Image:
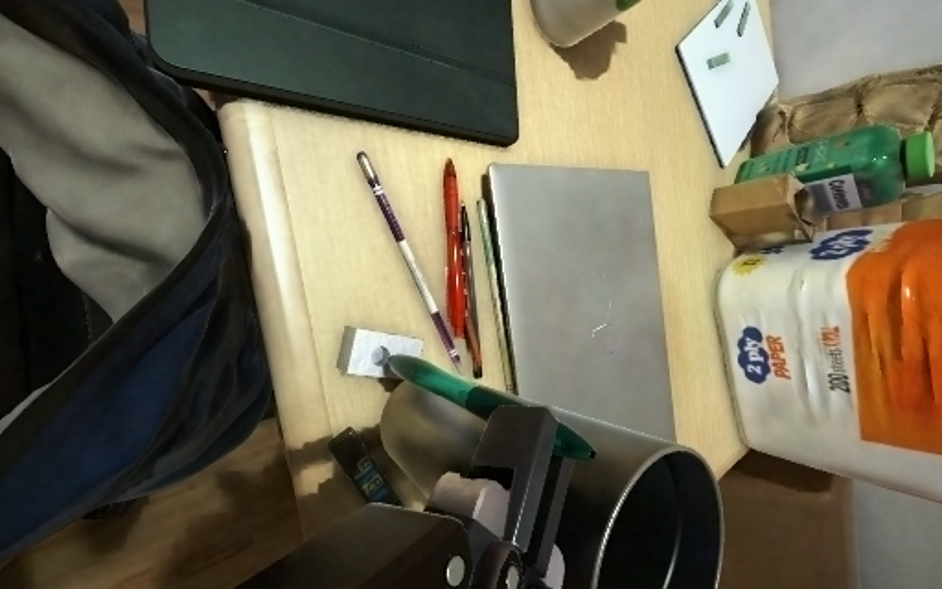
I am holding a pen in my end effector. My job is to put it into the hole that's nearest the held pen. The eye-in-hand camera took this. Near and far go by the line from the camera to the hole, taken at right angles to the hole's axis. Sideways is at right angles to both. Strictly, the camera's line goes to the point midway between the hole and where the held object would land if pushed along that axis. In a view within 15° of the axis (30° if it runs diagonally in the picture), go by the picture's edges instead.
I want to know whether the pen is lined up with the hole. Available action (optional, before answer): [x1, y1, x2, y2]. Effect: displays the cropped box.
[310, 270, 500, 460]
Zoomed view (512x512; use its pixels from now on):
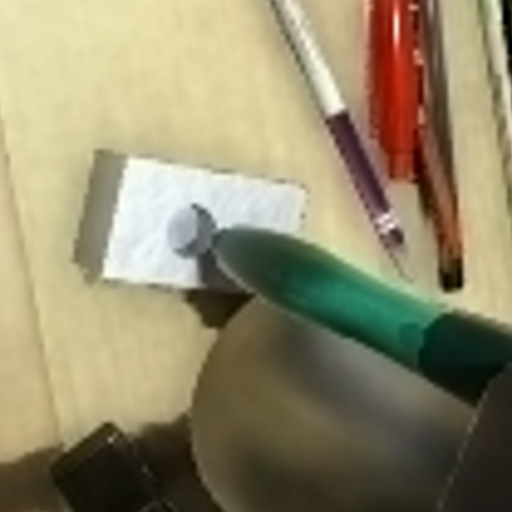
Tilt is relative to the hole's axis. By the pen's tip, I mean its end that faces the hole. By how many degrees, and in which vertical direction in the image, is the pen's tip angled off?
2° up
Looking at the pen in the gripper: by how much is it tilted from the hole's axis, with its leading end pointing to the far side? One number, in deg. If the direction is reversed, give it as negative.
-2
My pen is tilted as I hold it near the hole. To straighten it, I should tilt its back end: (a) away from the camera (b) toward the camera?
b
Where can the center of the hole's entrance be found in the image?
(191, 231)
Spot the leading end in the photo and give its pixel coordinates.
(223, 241)
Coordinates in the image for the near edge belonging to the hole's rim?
(168, 222)
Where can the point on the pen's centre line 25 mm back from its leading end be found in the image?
(270, 264)
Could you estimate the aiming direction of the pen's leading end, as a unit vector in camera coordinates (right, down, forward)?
[-0.56, -0.03, 0.83]
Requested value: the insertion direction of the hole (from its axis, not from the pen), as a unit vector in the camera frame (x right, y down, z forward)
[-0.54, 0.02, 0.84]
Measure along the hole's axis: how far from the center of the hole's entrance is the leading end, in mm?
Unclear at this size: about 9 to 35 mm. A closer look would settle it.
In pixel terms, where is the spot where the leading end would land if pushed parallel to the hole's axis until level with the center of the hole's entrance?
(192, 230)
